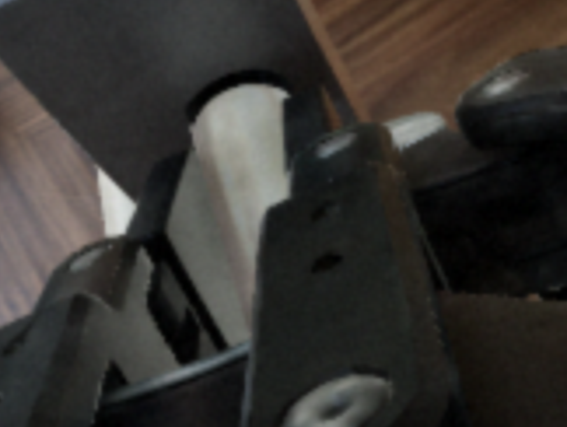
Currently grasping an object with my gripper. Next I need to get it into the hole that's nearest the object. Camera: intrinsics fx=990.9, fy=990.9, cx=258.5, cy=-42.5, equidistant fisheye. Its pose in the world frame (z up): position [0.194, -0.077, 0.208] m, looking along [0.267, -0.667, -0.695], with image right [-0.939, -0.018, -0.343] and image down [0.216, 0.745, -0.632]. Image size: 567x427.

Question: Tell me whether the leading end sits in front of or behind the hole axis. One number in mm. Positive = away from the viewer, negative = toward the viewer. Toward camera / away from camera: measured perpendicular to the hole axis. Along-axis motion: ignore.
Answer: -1

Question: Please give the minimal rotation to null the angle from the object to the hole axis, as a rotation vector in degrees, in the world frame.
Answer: [-5, -1, -1]

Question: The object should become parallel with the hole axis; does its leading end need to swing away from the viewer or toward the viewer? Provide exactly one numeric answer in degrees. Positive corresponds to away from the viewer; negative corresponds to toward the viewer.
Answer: -5

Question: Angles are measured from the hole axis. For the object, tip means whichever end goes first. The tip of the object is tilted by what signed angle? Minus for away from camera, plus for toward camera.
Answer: -5°

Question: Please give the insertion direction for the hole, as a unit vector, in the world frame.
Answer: [0.29, -0.96, 0.00]

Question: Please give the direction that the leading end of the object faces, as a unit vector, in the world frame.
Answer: [0.31, -0.95, -0.08]
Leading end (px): x=242, y=119
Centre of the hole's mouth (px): x=239, y=107
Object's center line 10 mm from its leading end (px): x=257, y=164
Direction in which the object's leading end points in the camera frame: [-0.25, -0.58, 0.77]
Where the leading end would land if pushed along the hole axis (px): x=237, y=104
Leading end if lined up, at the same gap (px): x=244, y=122
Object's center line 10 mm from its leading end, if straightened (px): x=257, y=167
